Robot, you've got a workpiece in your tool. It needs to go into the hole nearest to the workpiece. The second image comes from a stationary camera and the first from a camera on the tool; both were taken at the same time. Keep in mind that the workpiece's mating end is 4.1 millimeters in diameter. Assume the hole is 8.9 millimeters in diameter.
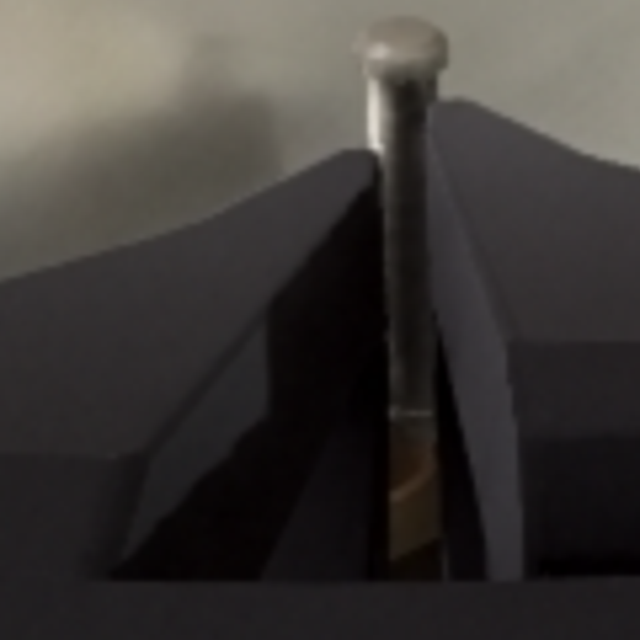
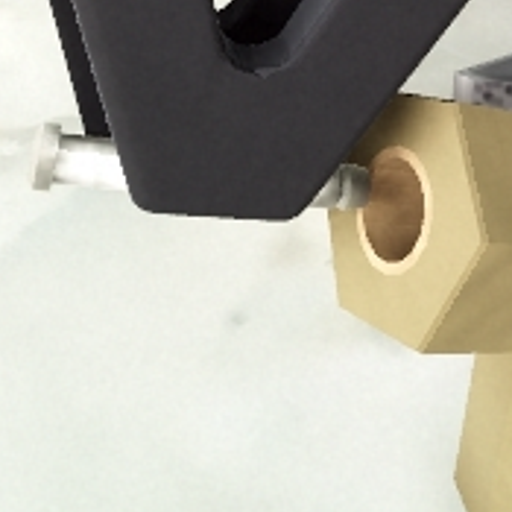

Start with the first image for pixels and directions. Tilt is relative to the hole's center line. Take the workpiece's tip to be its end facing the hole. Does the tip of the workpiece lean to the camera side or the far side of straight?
It leans to the camera side, by 4°.

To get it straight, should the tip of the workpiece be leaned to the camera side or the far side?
Lean it 4° to the far side.

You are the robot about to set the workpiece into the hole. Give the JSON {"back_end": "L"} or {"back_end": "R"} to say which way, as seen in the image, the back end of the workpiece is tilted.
{"back_end": "R"}

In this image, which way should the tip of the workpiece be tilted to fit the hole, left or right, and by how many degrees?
Right, 16 degrees

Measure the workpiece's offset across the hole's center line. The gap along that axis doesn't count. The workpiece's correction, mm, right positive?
-3.7 mm

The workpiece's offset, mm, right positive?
3.7 mm
